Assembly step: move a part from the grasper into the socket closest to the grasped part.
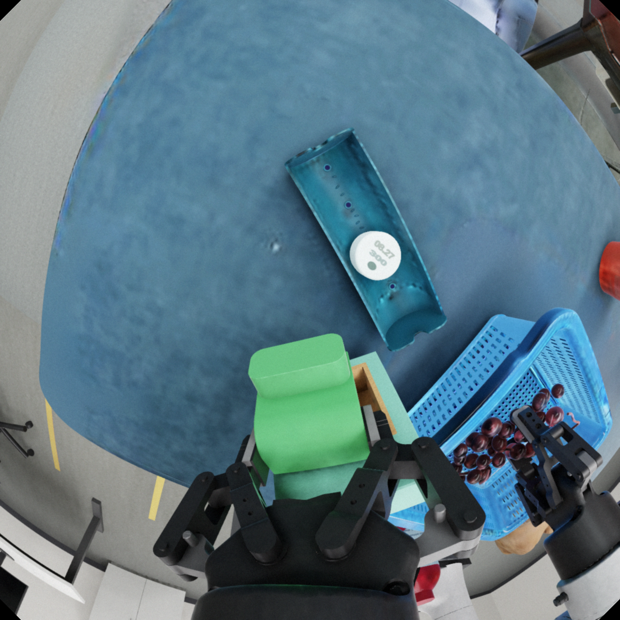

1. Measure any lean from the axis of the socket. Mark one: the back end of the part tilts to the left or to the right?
right
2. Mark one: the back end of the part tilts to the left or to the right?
right
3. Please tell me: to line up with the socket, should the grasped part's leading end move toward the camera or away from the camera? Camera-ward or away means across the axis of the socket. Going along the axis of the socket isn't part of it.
Away
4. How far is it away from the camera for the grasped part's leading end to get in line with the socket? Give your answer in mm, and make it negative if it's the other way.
16
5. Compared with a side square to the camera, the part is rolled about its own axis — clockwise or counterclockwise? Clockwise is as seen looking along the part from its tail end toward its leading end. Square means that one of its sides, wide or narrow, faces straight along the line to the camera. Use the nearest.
Clockwise
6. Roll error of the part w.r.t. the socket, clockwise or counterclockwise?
Clockwise
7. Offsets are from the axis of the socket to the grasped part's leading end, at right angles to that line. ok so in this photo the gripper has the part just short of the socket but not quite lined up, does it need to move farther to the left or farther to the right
farther to the right
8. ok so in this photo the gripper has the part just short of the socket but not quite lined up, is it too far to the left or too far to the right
too far to the left
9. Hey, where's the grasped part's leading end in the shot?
(318,428)
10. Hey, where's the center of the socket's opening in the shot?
(331,410)
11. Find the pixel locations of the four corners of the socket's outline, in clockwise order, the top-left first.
(284,391), (362,366), (390,431), (293,460)
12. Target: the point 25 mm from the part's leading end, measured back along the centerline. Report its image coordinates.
(309,407)
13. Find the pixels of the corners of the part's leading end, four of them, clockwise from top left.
(276,403), (355,386), (371,458), (273,474)
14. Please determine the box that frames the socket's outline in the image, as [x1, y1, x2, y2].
[284, 366, 390, 460]
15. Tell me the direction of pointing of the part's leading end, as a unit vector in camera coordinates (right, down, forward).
[0.25, 0.82, 0.51]
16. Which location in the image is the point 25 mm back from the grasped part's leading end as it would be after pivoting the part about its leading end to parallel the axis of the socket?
(307,407)
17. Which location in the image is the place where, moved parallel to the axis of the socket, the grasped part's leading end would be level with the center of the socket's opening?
(320,432)
